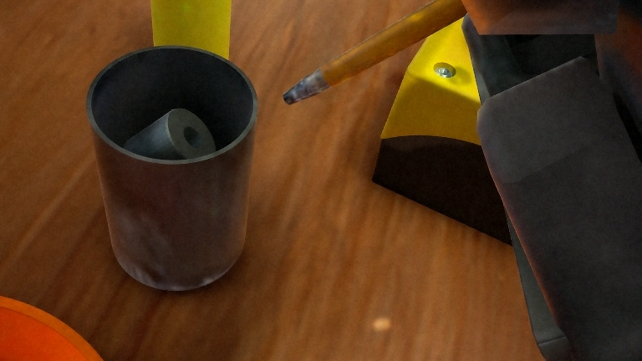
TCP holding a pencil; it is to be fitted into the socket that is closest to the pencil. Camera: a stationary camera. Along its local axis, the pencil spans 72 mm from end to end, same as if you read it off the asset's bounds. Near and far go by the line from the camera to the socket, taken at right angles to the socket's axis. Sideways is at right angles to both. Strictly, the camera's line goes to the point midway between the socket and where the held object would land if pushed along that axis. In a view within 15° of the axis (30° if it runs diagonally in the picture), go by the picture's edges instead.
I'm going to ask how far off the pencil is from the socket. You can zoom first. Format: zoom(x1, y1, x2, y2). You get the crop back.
zoom(140, 0, 430, 290)
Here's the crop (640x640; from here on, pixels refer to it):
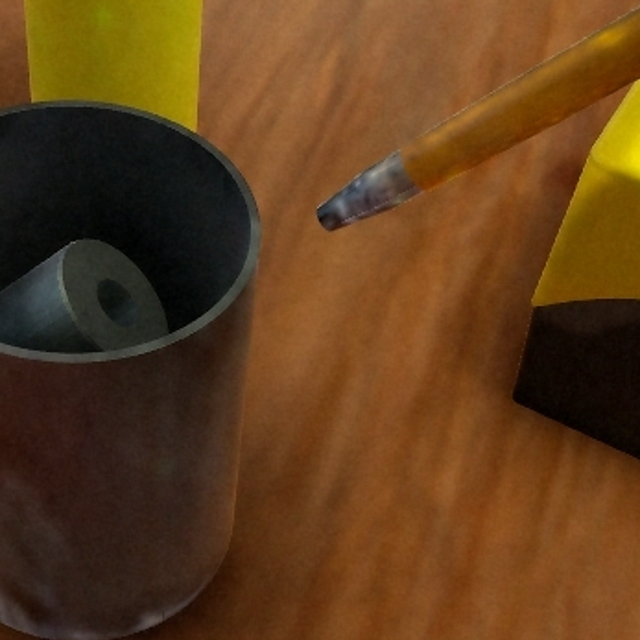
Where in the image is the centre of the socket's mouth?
(117, 303)
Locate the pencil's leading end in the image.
(325, 219)
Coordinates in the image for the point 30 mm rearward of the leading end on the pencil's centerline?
(548, 93)
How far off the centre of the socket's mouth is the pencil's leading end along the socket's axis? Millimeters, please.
32.3 mm
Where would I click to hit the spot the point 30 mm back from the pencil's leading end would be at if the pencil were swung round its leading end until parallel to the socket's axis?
(546, 80)
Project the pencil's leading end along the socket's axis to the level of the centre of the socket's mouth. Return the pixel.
(124, 345)
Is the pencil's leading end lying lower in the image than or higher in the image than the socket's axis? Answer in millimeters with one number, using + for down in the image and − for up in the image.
4.9
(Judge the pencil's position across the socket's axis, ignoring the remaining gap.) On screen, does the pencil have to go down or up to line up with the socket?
Up
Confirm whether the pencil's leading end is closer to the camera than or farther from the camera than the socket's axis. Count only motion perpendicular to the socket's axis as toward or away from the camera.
Closer
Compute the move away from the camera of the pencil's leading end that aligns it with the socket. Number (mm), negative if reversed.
4.0
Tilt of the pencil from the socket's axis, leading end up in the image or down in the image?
Up
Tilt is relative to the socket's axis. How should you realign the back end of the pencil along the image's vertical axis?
Tilt it up
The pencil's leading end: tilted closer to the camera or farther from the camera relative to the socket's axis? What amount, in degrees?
Farther, 3°
